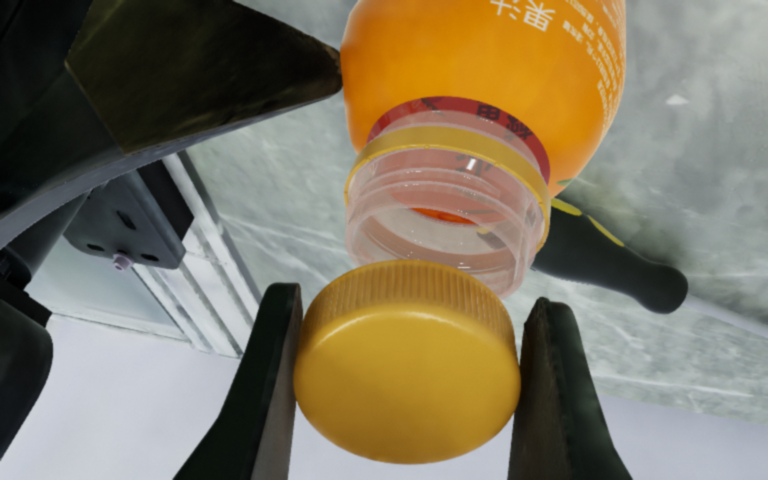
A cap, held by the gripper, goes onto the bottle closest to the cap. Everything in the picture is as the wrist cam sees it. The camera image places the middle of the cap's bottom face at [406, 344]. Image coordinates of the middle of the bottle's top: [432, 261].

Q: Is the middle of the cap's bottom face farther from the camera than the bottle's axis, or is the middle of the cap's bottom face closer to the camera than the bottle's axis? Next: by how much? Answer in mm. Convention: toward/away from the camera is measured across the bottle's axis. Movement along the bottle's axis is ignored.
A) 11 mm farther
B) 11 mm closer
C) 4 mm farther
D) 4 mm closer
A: A
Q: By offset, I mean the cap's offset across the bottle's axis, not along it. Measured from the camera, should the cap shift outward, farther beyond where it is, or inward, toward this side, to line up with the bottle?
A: Inward
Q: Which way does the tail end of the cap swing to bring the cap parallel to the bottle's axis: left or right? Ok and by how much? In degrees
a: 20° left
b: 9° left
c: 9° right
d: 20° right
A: b
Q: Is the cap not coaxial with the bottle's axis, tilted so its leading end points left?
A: yes
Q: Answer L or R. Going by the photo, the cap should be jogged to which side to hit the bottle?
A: R
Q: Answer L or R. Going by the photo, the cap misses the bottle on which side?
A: L
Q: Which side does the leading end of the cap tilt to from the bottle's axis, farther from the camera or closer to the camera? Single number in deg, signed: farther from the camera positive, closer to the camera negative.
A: 23
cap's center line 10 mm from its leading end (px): [406, 384]
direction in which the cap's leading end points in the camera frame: [0.04, -0.56, 0.83]
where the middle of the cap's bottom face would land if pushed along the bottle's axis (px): [421, 288]
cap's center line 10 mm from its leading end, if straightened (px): [394, 394]
